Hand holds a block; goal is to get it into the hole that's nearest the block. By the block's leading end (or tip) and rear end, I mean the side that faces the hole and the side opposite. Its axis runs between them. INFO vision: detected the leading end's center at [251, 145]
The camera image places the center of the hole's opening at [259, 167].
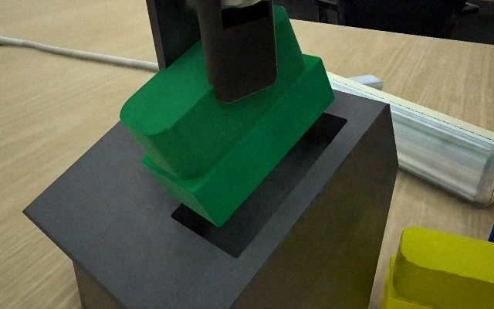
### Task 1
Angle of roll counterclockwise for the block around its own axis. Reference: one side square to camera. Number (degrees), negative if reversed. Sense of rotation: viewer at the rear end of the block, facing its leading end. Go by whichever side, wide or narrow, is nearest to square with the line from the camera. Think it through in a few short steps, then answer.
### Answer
Across its leading end, its midline runs from [191, 209] to [304, 88]
Square to the camera, that would run from [175, 188] to [327, 102]
So it's rolled about 26° counterclockwise
Answer: +26
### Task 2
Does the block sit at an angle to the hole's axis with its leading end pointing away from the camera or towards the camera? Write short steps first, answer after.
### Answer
Leading end at [251, 145]
30 mm back along its center line: [215, 82]
If it were straight, that would be at [220, 82]
The difference has a component of 2.2 px away from the camera
At about 1.78 px/mm, that's 2.2 / 1.78 = 1.2 mm
Its rear end leans asin(1.2 / 30) = 2° that way, so its leading end points towards the camera
Answer: towards
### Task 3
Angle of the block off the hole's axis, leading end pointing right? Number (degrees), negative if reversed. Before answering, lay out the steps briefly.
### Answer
Leading end at [251, 145]
30 mm back along its center line: [215, 82]
If it were straight, that would be at [220, 82]
The difference has a component of 4.9 px left
At about 3.15 px/mm, that's 4.9 / 3.15 = 1.6 mm
Its rear end leans asin(1.6 / 30) = 3° that way, so its leading end points right
Answer: +3
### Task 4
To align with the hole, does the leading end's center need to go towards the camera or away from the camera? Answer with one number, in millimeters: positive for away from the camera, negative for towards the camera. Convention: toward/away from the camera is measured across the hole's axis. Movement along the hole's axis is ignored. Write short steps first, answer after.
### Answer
Leading end at [251, 145], hole at [259, 167]
Gap along the axis ≈ 9.6 mm
Pushed straight in, it lands at [259, 162]
Its miss has a component of 5.2 px away from the camera
Scale that way ≈ 1.9 px/mm
Offset = 5.2 / 1.9 = 2.7 mm
Answer: -2.7
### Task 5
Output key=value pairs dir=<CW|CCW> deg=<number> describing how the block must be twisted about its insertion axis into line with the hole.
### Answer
dir=CCW deg=3
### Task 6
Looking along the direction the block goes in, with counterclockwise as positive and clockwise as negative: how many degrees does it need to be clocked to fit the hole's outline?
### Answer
3°
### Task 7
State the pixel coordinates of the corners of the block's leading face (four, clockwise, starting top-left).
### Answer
[275, 80], [336, 97], [219, 228], [166, 192]
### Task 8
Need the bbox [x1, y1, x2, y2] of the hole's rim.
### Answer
[169, 98, 349, 259]
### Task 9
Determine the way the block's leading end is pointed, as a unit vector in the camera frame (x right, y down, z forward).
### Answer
[0.38, 0.65, 0.66]
